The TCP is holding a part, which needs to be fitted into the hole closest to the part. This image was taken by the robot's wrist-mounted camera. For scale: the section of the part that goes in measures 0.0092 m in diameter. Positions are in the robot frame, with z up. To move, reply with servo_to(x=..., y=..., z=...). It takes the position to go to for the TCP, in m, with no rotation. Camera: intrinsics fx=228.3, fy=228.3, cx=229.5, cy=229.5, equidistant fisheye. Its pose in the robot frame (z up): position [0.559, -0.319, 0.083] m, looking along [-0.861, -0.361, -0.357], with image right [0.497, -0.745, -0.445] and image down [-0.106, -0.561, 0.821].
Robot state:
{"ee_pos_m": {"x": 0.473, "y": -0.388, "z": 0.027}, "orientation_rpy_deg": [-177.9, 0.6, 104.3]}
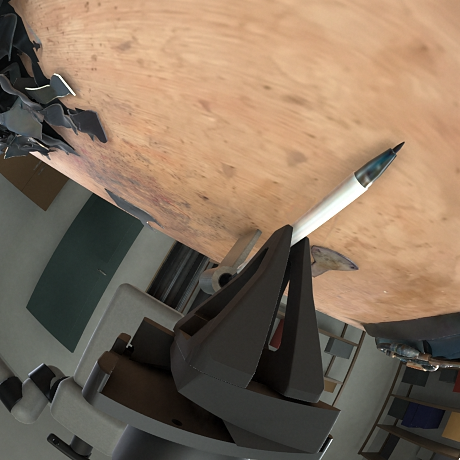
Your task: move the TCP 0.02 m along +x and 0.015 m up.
servo_to(x=0.493, y=-0.388, z=0.042)
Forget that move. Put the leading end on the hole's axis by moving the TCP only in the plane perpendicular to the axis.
servo_to(x=0.473, y=-0.386, z=0.029)
